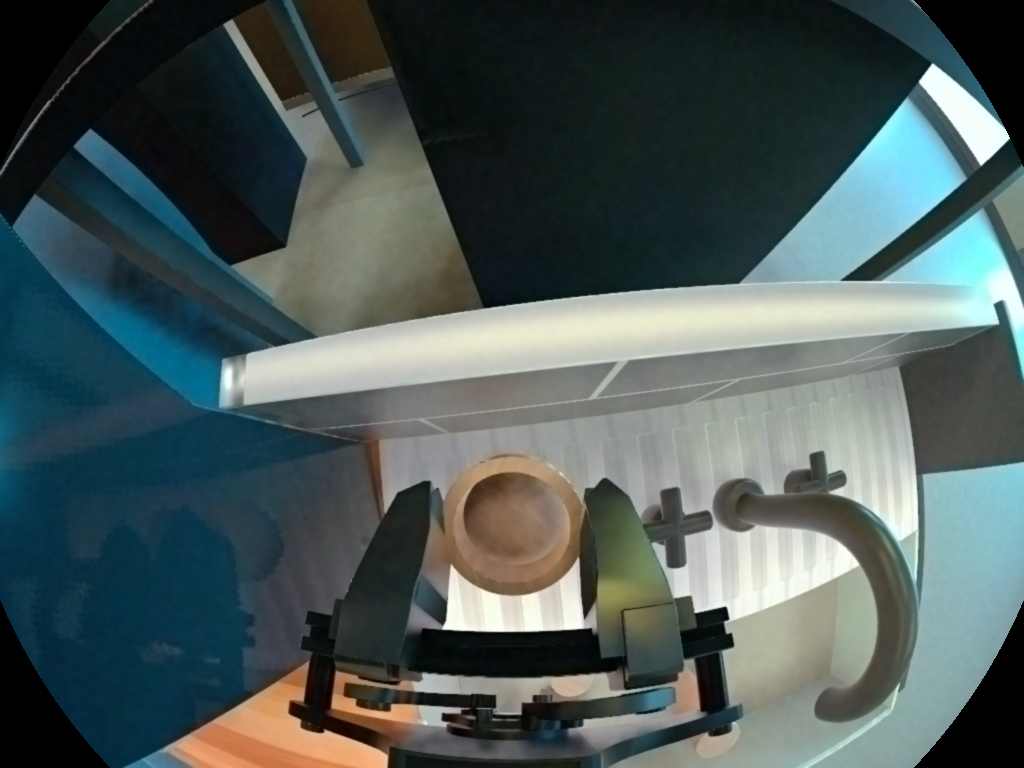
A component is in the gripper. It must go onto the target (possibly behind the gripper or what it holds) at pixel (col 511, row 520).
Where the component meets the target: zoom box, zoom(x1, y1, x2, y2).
zoom(390, 420, 600, 630)
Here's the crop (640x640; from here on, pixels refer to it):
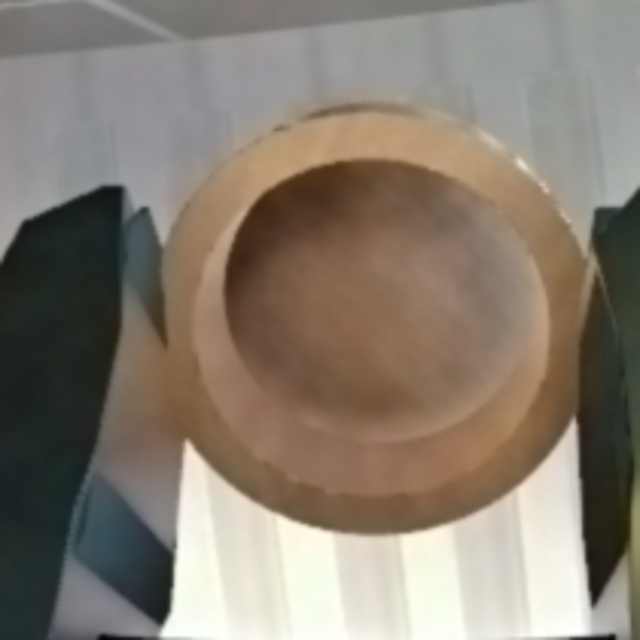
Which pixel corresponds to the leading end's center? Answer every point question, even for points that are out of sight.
(378, 297)
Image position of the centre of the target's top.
(370, 305)
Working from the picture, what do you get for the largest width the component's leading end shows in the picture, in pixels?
394 px
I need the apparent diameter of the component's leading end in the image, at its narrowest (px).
375 px
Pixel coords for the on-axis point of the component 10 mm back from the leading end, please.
(373, 319)
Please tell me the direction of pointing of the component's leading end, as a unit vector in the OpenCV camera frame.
[0.05, 0.12, 0.99]
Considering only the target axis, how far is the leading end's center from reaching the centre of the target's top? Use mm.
Unclear from nearly end-on: about 0 to 7 mm. A look from the side would help.
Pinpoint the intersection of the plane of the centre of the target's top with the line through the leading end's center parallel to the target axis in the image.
(380, 291)
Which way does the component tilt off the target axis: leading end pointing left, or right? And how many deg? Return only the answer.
0°
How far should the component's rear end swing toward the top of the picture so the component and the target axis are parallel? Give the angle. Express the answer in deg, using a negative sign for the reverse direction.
+6
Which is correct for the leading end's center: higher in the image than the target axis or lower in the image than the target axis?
Higher
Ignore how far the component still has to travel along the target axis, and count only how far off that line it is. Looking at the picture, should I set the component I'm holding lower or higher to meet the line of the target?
lower
